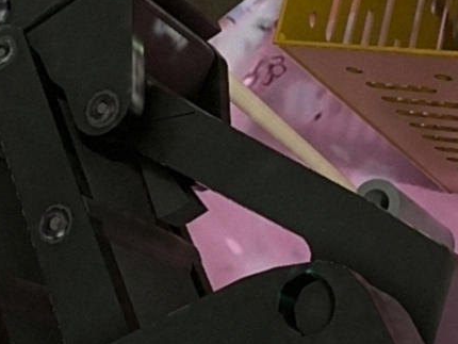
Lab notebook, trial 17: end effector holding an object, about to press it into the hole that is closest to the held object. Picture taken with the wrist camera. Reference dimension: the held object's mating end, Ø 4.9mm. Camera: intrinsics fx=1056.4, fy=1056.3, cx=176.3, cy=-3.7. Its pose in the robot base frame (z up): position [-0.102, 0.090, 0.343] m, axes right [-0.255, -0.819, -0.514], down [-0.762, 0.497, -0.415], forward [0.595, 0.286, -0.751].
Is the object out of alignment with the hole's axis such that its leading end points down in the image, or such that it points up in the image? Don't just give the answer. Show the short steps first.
Leading end at (351, 193)
50 mm back along its center line: (269, 121)
If it were straight, that would be at (277, 140)
The difference has a component of 21.4 px up in the image
At about 3.56 px/mm, that's 21.4 / 3.56 = 6.0 mm
Its rear end leans asin(6.0 / 50) = 7° that way, so its leading end points down in the image
Final answer: down
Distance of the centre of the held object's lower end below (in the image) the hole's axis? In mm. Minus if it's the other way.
-4.1
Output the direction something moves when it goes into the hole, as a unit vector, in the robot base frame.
[0.00, 0.00, -1.00]
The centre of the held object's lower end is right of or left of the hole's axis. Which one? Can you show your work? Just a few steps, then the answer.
Leading end at (351, 193), hole at (375, 203)
Gap along the axis ≈ 0.5 mm
Pushed straight in, it lands at (352, 193)
Its miss has a component of 22.0 px left
Scale that way ≈ 3.23 px/mm
Offset = 22.0 / 3.23 = 6.8 mm
Final answer: left
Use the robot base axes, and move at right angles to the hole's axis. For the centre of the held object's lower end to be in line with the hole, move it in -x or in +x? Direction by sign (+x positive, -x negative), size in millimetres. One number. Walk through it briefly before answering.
Move right ≈ 6.8 mm, along [-0.30, -0.95, 0.00]
Move down in the image ≈ 4.1 mm, along [-0.95, 0.30, 0.00]
x: 6.8 × -0.3 + 4.1 × -0.95 = -5.9 mm
Final answer: -5.9
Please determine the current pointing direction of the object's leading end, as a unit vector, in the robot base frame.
[-0.13, 0.00, -0.99]
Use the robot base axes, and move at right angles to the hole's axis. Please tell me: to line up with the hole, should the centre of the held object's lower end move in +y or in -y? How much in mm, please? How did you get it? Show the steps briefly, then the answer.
Move right ≈ 6.8 mm, along [-0.30, -0.95, 0.00]
Move down in the image ≈ 4.1 mm, along [-0.95, 0.30, 0.00]
y: 6.8 × -0.95 + 4.1 × 0.3 = -5.2 mm
Final answer: -y, 5.2 mm
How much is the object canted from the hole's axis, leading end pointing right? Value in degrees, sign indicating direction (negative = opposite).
2
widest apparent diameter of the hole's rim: 30 px
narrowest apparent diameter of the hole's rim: 27 px
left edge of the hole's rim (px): (361, 205)
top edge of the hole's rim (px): (373, 189)
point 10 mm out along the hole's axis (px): (362, 194)
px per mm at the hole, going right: 3.3
